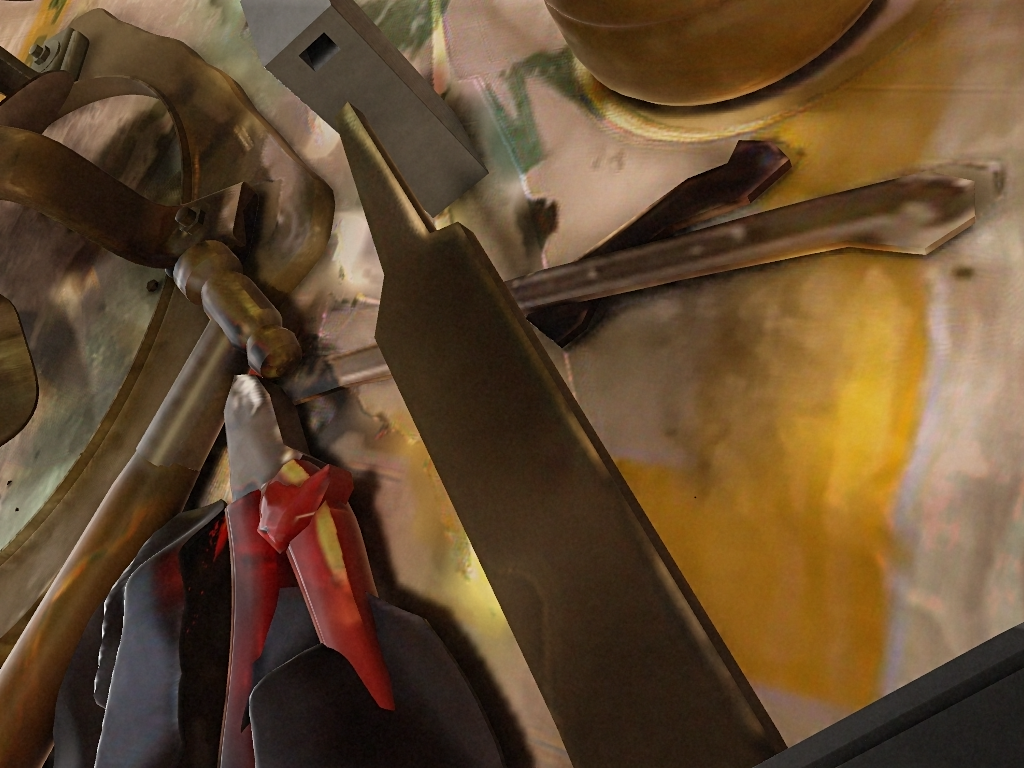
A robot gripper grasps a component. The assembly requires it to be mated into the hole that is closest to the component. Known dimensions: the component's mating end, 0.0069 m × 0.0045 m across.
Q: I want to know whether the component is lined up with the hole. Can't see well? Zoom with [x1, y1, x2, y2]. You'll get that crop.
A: [220, 0, 460, 240]
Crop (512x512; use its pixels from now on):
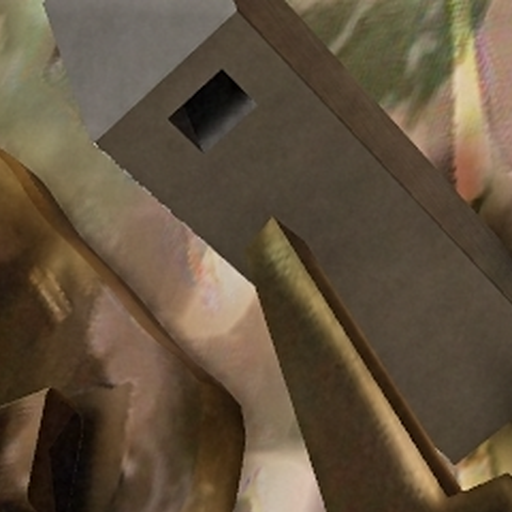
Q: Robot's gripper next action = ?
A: Turn the component 5° clockwise, as seen from its back end. Shift the component 5 mm to the near side. Then guide it straight in.
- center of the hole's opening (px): [212, 111]
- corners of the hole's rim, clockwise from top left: [166, 119], [222, 68], [257, 105], [203, 154]
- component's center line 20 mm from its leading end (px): [326, 357]
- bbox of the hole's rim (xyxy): [166, 68, 257, 154]
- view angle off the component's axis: 34°
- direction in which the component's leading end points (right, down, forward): [-0.37, -0.73, 0.57]
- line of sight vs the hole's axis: 31°
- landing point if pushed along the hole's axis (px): [231, 148]
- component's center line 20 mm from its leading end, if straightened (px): [324, 360]
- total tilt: 1°
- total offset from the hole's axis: 5 mm
